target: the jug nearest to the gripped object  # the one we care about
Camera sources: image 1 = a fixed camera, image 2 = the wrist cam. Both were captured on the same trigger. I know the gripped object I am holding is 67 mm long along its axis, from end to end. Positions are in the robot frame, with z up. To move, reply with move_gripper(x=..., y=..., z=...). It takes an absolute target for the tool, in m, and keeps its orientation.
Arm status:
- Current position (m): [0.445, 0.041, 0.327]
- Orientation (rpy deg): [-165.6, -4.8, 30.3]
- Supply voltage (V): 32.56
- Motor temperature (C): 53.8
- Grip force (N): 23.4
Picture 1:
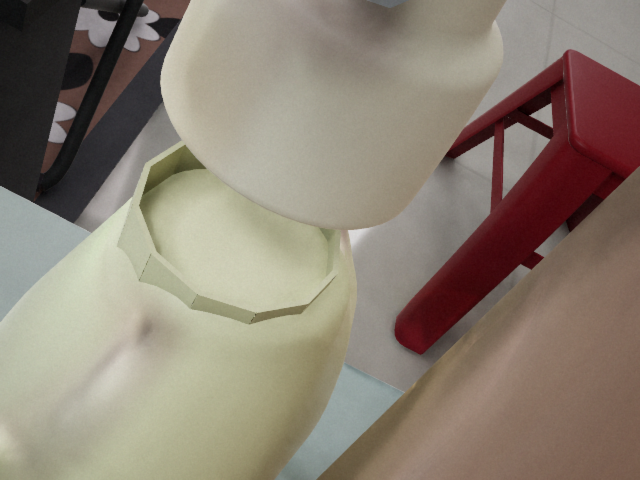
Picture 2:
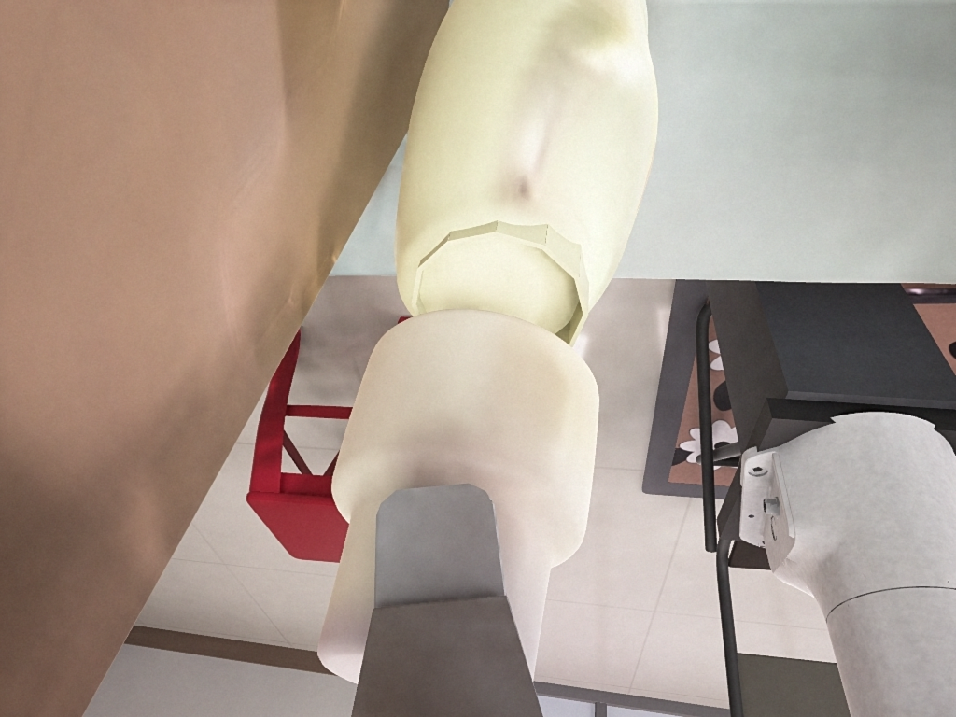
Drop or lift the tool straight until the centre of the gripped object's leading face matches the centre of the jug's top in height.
move_gripper(x=0.445, y=0.041, z=0.296)
